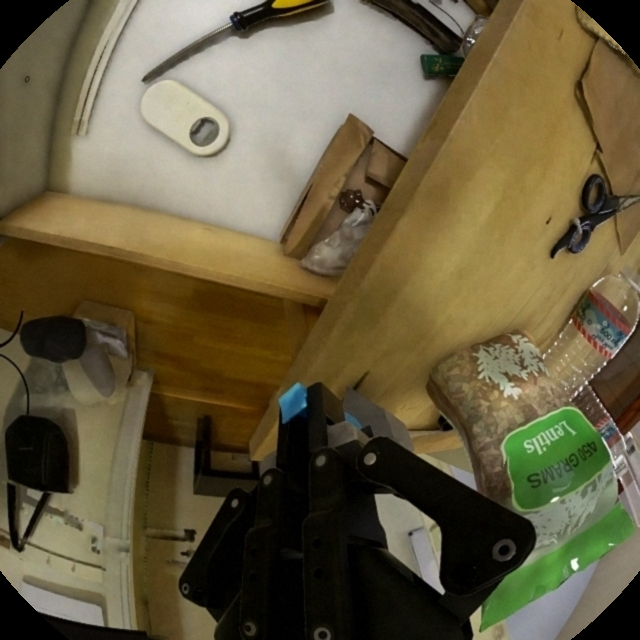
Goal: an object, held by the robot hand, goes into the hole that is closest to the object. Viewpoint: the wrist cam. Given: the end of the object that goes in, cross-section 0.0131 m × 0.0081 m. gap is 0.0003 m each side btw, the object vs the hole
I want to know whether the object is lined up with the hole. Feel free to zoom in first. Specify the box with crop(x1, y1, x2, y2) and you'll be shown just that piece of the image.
crop(320, 380, 420, 480)
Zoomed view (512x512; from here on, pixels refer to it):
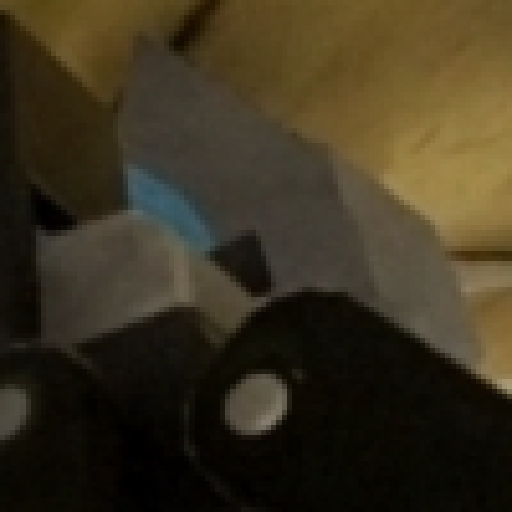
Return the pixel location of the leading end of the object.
(158, 254)
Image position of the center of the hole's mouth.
(216, 282)
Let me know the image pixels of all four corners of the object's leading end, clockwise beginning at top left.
(101, 262), (185, 195), (218, 245), (130, 313)
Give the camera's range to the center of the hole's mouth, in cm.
17.8 cm
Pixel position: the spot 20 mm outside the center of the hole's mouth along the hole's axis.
(134, 241)
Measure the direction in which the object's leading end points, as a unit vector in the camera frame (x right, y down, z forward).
[0.56, 0.54, 0.62]
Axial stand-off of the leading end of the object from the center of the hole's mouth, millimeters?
10.3 mm
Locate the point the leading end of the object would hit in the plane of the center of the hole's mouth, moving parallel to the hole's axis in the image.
(199, 274)
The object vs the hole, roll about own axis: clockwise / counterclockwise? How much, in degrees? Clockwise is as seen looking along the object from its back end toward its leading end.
Counterclockwise, 14°
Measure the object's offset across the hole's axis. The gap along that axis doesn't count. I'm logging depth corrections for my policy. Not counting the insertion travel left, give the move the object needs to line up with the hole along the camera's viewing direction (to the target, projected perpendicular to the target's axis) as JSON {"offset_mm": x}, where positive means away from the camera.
{"offset_mm": -2.7}
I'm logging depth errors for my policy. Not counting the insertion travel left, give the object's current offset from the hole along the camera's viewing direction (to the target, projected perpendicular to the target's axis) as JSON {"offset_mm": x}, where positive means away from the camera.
{"offset_mm": 2.7}
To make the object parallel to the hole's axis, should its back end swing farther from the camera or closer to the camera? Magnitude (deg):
Farther, 1°
